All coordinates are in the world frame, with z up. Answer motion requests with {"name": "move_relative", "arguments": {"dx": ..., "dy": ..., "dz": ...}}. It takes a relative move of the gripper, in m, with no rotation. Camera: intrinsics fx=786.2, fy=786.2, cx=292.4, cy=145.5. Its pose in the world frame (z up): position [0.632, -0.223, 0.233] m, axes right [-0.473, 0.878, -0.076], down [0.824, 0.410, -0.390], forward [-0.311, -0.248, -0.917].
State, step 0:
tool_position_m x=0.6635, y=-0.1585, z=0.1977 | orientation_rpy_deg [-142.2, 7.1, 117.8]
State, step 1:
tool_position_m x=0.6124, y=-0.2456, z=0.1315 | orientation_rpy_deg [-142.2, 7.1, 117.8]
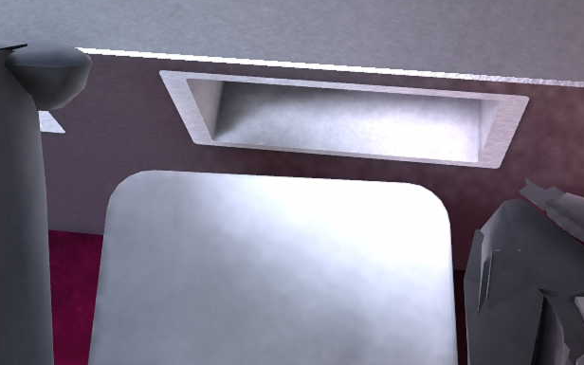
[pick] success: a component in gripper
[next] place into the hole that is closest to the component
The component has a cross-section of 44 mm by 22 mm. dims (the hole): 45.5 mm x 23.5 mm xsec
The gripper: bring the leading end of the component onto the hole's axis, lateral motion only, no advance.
{"name": "move_relative", "arguments": {"dx": -0.0027, "dy": 0.0069, "dz": -0.0068}}
